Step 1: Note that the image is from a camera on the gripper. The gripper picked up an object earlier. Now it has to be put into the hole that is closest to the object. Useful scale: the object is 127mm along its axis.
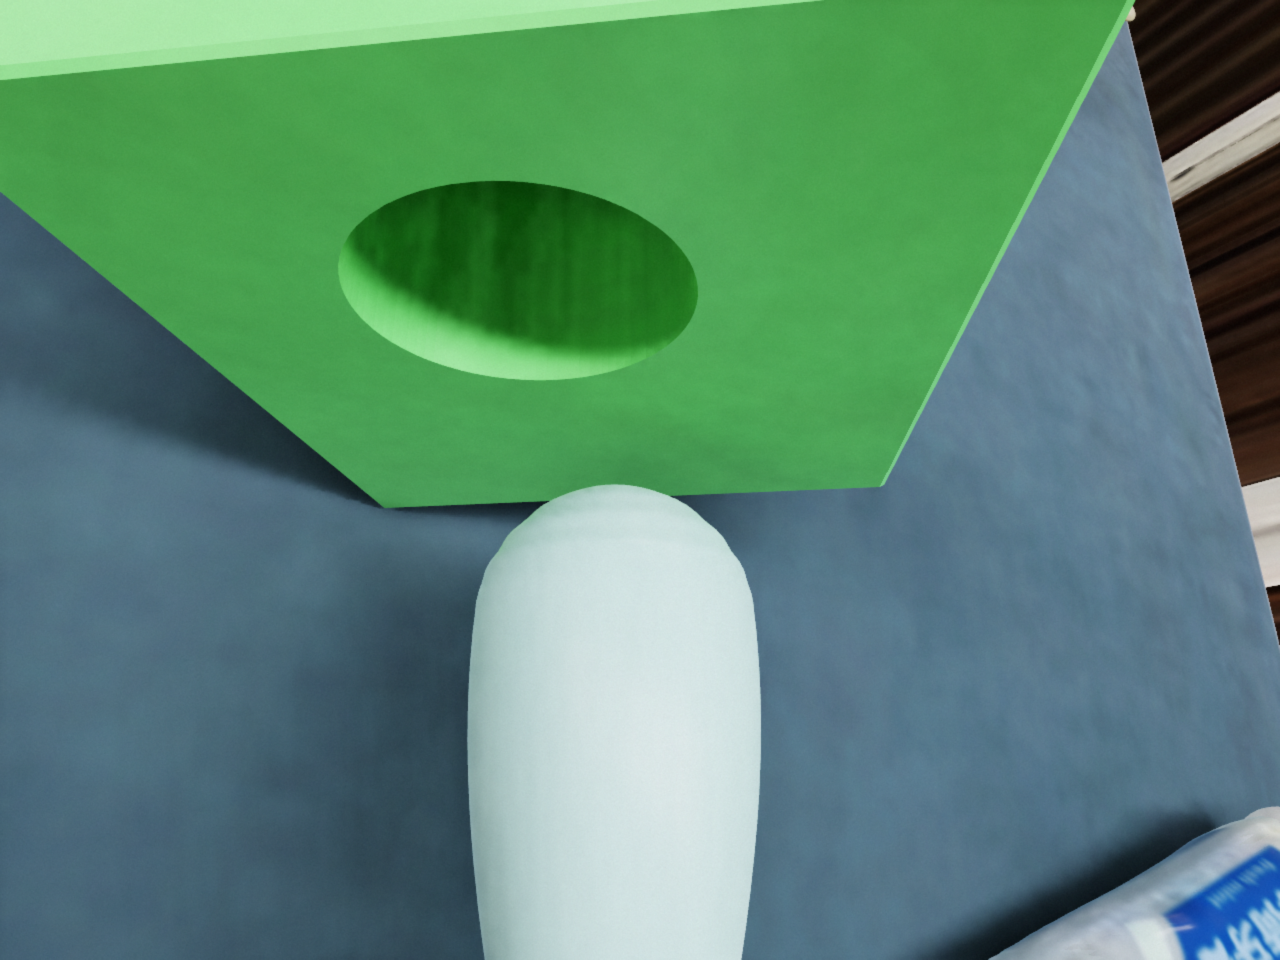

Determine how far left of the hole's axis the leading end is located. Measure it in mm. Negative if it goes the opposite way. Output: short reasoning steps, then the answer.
Leading end at (615,491), hole at (522,299)
Gap along the axis ≈ 9.4 mm
Pushed straight in, it lands at (615,421)
Its miss has a component of 93.8 px right
Scale that way ≈ 9.06 px/mm
Offset = 93.8 / 9.06 = 10.4 mm
So: -10.4

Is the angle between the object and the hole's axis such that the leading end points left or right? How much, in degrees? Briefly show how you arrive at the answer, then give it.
Leading end at (615,491)
30 mm back along its center line: (613,749)
If it were straight, that would be at (614,749)
The difference has a component of 1.1 px left
At about 9.2 px/mm, that's 1.1 / 9.2 = 0.1 mm
Its tail end leans asin(0.1 / 30) = 0° that way
So: 0 deg

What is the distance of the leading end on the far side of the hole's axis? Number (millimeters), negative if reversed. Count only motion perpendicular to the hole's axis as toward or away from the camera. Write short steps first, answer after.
Leading end at (615,491), hole at (522,299)
Gap along the axis ≈ 9.4 mm
Pushed straight in, it lands at (615,421)
Its miss has a component of 116.7 px away from the camera
Scale that way ≈ 4.43 px/mm
Offset = 116.7 / 4.43 = 26.3 mm
So: 26.3

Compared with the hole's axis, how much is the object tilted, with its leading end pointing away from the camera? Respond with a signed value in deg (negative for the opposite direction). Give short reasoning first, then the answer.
If it were straight, the object would be seen about 70° from end-on
It's seen about 69° from end-on
Its tail end leans 70 - 69 = 1° towards the camera, so its leading end points away from the camera
So: 1
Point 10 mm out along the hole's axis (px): (517,393)
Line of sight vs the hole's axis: 56 deg
